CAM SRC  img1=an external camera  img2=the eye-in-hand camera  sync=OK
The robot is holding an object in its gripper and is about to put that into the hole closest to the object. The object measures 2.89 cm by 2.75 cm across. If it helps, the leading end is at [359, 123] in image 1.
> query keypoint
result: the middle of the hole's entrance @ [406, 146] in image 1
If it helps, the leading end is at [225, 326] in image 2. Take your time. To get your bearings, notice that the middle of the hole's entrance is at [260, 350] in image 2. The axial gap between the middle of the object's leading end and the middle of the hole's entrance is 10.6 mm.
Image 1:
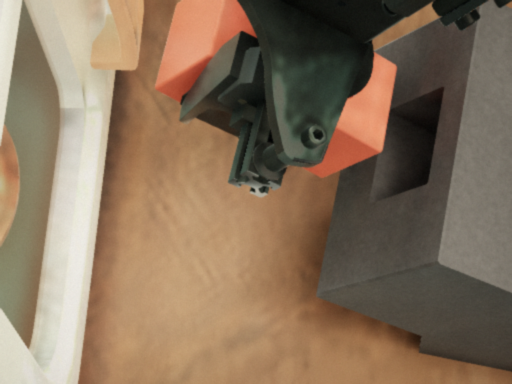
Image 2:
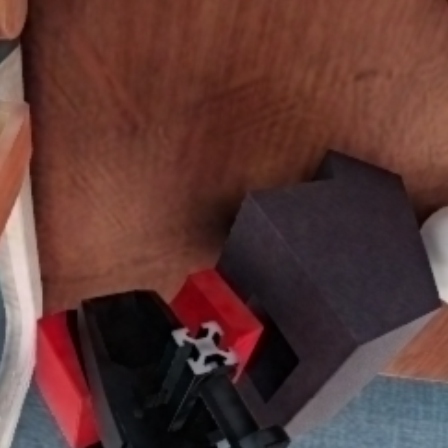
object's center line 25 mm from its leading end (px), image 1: [292, 84]
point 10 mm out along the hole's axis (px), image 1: [377, 133]
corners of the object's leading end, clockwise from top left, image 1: [338, 95], [398, 65], [383, 152], [322, 179]
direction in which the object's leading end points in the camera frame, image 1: [0.79, 0.40, 0.46]
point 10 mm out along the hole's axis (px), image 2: [235, 359]
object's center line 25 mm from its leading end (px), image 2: [160, 350]
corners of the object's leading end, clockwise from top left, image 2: [212, 266], [265, 327], [236, 382], [191, 325]
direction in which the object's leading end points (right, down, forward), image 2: [0.78, -0.23, 0.58]
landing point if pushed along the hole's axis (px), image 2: [250, 317]
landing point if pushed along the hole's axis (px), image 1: [389, 135]
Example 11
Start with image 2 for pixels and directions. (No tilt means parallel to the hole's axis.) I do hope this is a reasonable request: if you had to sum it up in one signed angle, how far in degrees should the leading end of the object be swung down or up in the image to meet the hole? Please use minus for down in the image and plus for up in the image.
-3°
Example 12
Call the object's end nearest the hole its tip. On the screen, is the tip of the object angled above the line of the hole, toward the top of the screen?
Yes
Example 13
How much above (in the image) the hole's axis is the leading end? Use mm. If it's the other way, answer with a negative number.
11.3
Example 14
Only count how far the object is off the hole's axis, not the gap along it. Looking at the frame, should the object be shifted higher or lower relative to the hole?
Lower
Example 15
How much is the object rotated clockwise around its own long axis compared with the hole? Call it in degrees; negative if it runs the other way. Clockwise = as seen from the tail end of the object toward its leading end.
-6
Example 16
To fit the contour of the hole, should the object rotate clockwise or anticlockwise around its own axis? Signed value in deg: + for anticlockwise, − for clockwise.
-6
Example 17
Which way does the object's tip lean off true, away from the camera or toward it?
Away
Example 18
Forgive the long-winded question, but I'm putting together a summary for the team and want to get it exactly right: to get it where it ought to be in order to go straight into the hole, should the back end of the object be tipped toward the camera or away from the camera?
Away
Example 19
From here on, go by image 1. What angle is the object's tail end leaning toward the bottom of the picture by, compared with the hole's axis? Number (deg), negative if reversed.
-5
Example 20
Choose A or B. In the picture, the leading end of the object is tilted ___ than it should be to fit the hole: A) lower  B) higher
A
